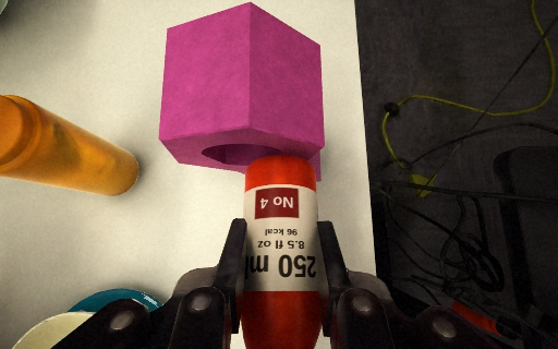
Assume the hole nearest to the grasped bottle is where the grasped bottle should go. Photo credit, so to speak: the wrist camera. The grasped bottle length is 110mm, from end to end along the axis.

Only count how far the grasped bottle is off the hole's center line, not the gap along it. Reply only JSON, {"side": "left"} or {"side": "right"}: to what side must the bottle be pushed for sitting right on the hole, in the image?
{"side": "left"}

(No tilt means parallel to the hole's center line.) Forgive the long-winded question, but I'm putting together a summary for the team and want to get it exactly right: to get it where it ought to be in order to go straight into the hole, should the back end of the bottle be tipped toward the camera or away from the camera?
Away

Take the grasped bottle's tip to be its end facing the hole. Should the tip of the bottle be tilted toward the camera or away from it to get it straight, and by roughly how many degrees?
Toward the camera, 12°

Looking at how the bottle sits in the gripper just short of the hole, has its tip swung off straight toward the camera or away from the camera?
Its tip has swung 12° away from the camera.

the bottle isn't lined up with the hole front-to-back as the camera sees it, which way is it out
back, away from the camera

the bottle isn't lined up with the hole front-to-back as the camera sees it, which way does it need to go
forward, toward the camera
